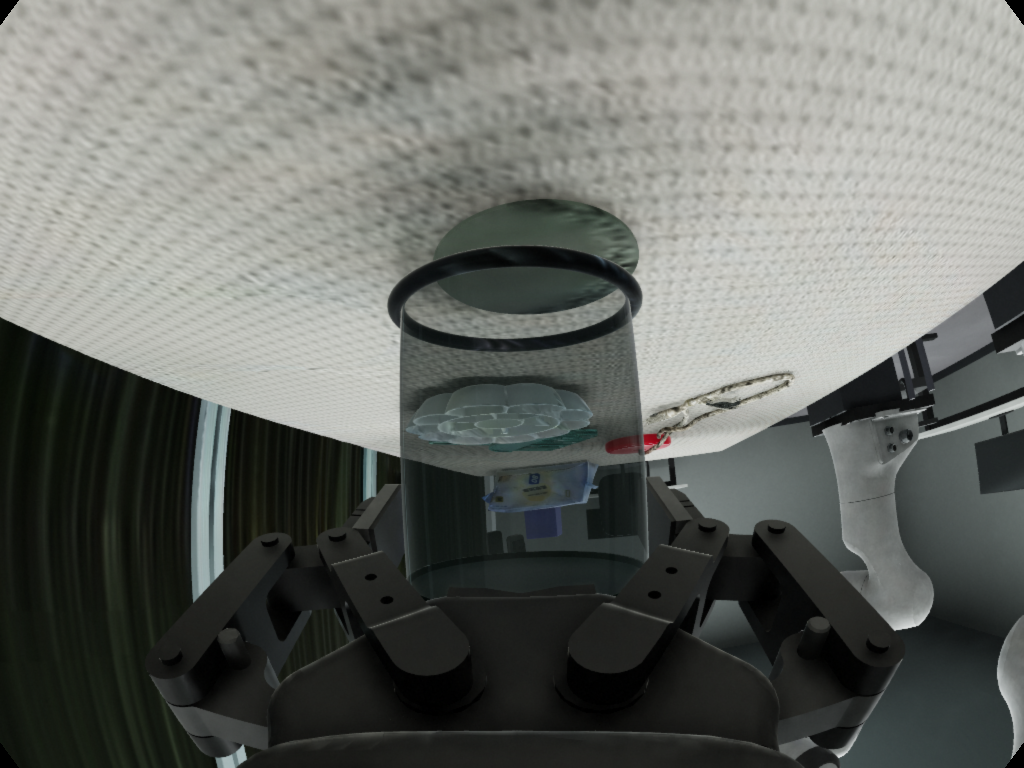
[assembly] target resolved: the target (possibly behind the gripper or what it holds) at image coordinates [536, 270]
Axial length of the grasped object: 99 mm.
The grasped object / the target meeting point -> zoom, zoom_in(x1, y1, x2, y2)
zoom_in(200, 148, 820, 768)
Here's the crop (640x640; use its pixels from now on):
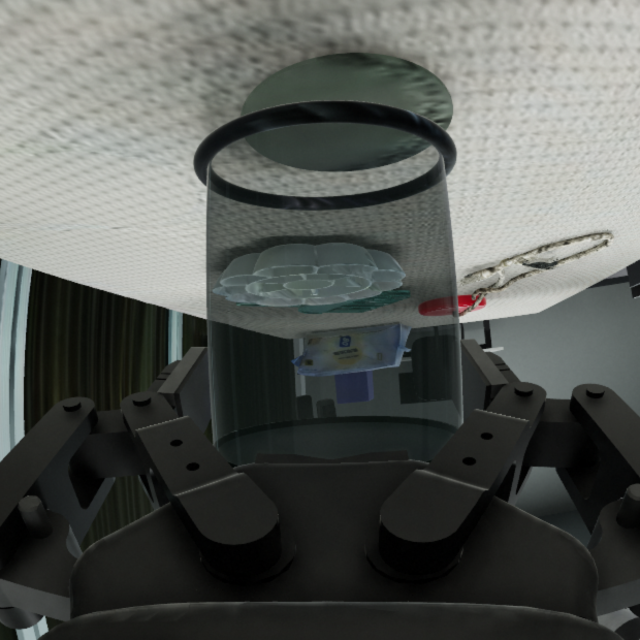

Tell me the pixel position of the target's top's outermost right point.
[452, 121]

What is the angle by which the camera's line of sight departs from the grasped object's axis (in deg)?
67°

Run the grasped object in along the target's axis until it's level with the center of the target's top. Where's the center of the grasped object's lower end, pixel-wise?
[322, 127]

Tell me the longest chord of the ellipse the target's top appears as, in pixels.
214 px

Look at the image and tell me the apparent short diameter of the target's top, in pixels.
112 px

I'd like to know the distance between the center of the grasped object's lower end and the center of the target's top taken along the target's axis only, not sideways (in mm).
13.4 mm

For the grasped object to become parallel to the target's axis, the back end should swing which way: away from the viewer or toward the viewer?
toward

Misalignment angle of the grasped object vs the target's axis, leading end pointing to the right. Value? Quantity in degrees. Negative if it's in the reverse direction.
1

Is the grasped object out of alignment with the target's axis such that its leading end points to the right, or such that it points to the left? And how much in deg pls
right, 1°

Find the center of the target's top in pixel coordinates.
[347, 126]

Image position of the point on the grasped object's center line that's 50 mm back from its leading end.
[331, 303]

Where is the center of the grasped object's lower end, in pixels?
[324, 159]

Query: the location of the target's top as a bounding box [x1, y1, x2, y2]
[240, 57, 453, 172]

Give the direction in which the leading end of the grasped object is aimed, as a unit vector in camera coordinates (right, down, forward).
[-0.04, -0.98, 0.20]
